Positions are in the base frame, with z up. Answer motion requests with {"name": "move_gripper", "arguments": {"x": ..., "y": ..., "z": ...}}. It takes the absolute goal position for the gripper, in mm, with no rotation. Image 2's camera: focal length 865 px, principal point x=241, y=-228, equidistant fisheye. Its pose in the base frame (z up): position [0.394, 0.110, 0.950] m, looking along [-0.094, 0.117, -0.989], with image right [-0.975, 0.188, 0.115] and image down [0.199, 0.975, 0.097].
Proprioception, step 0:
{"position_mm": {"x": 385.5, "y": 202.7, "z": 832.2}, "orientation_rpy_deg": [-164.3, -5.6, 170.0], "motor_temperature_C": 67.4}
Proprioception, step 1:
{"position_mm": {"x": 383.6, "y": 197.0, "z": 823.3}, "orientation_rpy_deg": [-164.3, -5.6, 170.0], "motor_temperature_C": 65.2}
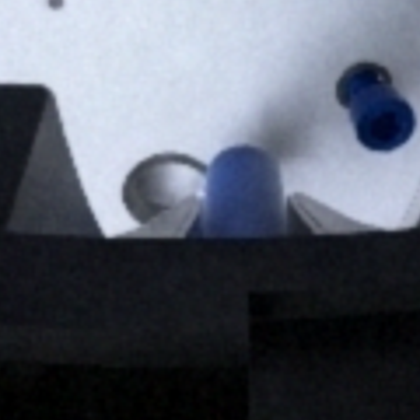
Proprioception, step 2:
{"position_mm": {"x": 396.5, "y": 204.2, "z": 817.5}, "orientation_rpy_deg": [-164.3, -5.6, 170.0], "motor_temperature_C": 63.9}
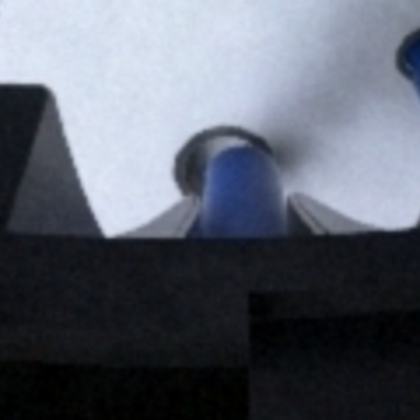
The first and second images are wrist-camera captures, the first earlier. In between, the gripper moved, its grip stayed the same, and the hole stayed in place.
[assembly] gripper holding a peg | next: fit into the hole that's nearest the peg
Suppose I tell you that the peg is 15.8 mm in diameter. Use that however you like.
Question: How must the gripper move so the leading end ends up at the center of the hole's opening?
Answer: {"name": "move_gripper", "arguments": {"x": 400.0, "y": 203.4, "z": 814.0}}
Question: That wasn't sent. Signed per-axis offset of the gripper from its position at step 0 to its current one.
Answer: {"x": 11.0, "y": 1.5, "z": -14.7}
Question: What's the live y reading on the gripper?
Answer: 204.2 mm
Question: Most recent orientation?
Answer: [-164.3, -5.6, 170.0]
